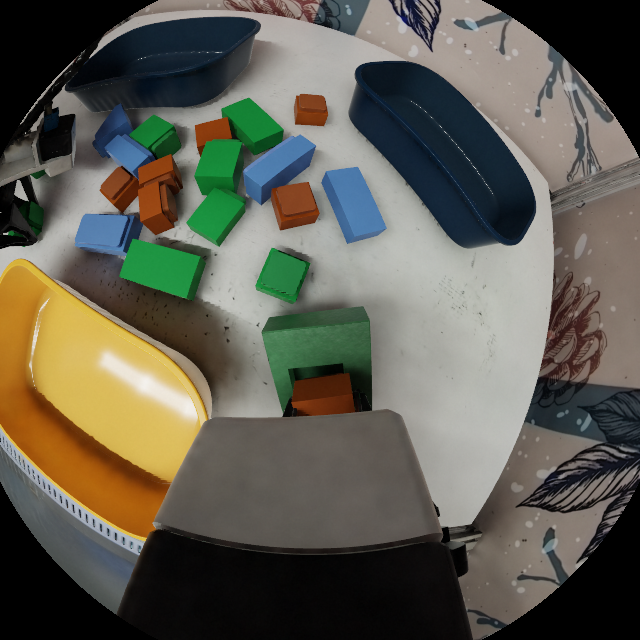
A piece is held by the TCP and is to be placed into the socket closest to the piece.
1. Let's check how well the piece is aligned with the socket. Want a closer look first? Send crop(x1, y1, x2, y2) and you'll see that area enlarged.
crop(220, 310, 370, 460)
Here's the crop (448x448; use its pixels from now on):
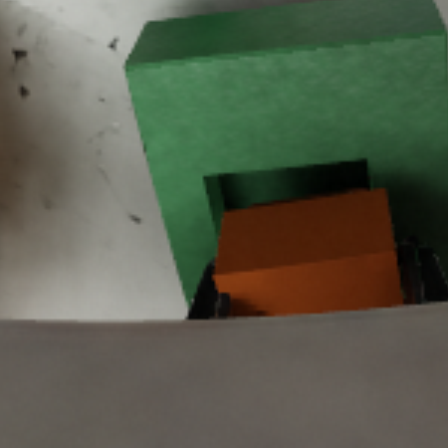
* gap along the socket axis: 3.6 mm

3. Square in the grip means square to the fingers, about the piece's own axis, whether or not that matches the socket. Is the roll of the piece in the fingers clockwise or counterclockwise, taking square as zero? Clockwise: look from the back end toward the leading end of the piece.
counterclockwise
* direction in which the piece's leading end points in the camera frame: [0.01, -0.39, 0.92]
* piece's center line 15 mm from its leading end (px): (318, 294)
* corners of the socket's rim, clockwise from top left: (202, 175), (369, 158), (380, 283), (231, 297)

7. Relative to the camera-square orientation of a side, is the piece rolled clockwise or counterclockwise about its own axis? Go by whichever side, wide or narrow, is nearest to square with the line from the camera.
counterclockwise
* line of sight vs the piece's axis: 39°
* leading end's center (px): (317, 245)
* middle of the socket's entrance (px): (296, 233)
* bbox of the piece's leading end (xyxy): [240, 184, 388, 298]

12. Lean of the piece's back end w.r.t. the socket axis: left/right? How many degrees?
1° left
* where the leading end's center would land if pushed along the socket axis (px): (317, 234)
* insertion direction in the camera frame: [0.00, -0.38, 0.93]
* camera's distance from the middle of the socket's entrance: 15.8 cm

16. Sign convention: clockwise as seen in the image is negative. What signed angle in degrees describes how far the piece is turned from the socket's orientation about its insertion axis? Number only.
4

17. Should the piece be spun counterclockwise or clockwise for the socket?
Clockwise
